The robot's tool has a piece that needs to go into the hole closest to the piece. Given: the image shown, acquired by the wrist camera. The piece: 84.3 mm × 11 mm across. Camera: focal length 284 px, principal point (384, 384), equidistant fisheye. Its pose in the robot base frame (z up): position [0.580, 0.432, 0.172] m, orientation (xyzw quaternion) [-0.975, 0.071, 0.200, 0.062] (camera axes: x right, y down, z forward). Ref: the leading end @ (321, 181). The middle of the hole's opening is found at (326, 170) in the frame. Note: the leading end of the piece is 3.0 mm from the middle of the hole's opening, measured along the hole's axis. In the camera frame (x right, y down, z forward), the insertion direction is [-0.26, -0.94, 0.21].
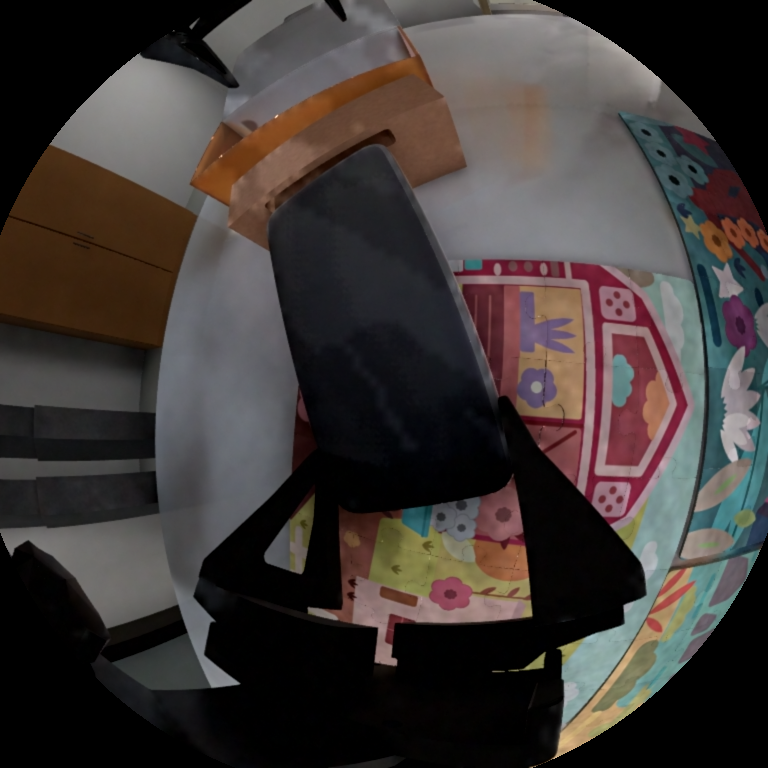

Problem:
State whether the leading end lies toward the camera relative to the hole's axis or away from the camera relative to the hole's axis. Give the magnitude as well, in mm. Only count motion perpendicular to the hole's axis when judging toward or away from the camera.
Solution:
4.3 mm away
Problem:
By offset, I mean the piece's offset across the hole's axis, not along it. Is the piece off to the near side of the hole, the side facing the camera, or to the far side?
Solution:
far
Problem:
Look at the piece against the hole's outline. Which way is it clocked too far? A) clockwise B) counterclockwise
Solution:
B
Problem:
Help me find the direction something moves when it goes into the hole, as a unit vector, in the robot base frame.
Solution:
[-0.16, 0.99, 0.00]
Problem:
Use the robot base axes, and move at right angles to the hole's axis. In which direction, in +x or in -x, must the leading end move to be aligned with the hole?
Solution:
+x
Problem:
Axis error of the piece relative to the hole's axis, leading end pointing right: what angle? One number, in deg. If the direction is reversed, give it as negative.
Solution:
-2
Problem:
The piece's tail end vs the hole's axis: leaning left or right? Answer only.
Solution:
right
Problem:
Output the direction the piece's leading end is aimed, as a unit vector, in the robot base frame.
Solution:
[-0.15, 0.98, 0.12]
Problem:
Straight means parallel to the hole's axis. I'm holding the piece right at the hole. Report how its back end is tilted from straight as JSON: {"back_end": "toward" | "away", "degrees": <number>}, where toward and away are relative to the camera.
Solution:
{"back_end": "away", "degrees": 7}
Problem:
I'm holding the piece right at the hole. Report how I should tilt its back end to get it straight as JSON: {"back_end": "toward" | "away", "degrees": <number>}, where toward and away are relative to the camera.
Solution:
{"back_end": "toward", "degrees": 7}
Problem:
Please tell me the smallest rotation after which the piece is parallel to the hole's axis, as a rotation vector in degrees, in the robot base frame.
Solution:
[-7, -1, 0]
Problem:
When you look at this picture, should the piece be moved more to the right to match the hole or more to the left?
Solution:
right
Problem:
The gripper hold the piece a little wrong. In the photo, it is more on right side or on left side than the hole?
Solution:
Left side
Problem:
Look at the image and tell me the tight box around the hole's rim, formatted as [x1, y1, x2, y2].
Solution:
[264, 131, 395, 212]
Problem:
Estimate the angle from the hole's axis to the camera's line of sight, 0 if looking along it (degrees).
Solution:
34
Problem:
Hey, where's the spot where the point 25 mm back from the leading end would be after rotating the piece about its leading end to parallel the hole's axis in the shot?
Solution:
(327, 206)
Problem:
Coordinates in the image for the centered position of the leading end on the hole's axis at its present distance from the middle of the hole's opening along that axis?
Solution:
(326, 173)
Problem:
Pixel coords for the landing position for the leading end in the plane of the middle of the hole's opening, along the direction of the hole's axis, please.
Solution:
(320, 178)
